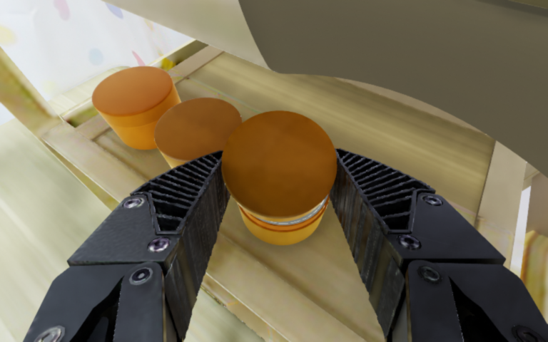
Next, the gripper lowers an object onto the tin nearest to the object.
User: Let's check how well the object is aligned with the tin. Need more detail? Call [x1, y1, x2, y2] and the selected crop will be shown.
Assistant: [190, 80, 380, 270]
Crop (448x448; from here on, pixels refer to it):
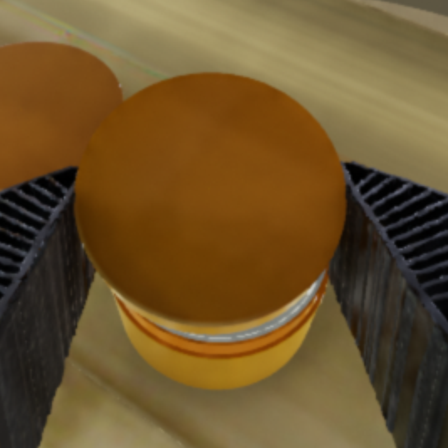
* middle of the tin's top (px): (218, 236)
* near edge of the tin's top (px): (215, 344)
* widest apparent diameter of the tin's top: 224 px
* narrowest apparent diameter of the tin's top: 191 px
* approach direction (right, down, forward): [0.01, 0.56, 0.83]
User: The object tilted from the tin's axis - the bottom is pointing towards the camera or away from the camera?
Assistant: away
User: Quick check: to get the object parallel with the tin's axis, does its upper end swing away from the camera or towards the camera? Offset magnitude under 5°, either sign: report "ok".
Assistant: away
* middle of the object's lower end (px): (209, 208)
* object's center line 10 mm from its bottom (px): (209, 190)
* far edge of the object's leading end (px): (213, 98)
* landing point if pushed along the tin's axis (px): (209, 236)
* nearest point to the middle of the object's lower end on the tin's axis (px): (219, 208)
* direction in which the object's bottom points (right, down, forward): [0.02, 0.33, 0.94]
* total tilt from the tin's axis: 14.7°
